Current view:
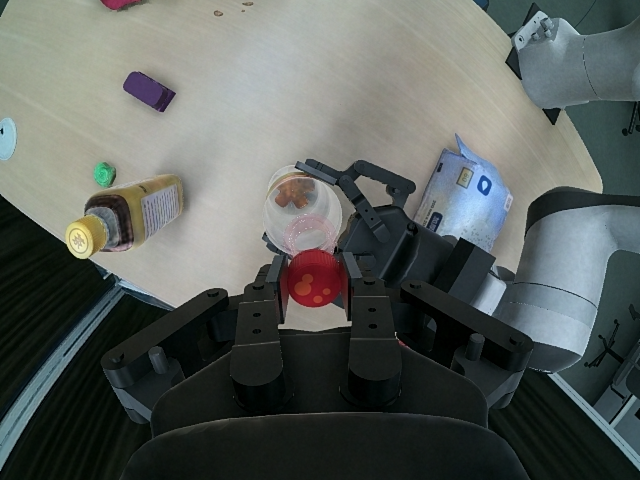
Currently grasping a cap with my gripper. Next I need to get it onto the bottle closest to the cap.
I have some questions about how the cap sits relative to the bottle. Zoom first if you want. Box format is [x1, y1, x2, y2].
[230, 180, 370, 320]
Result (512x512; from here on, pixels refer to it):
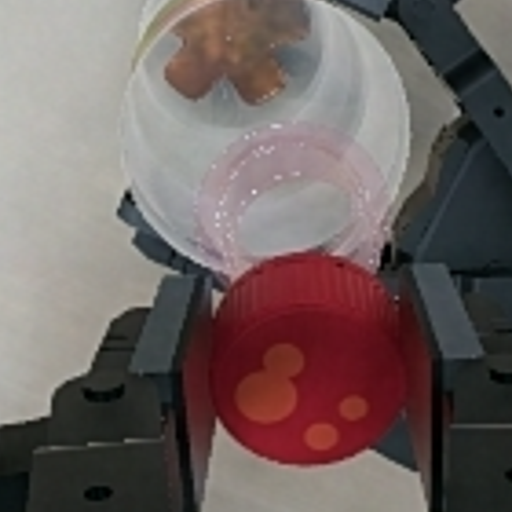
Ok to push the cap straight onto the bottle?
No. Swing the cap's back end 8° right and 3° to the near side, pivoting on its leading end. Move the cap 4.3 mm right and 12.6 mm to the near side. Then slide it straight on.
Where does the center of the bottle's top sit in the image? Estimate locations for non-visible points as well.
(303, 248)
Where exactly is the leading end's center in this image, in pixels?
(306, 336)
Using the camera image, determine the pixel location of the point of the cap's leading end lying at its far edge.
(334, 410)
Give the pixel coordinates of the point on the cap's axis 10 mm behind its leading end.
(308, 370)
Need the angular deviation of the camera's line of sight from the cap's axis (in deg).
30
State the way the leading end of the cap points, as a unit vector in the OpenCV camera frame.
[-0.05, -0.40, 0.91]
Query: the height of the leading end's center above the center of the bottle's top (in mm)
3.2
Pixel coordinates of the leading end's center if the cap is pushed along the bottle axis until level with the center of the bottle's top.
(303, 327)
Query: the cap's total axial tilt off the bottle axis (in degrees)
8
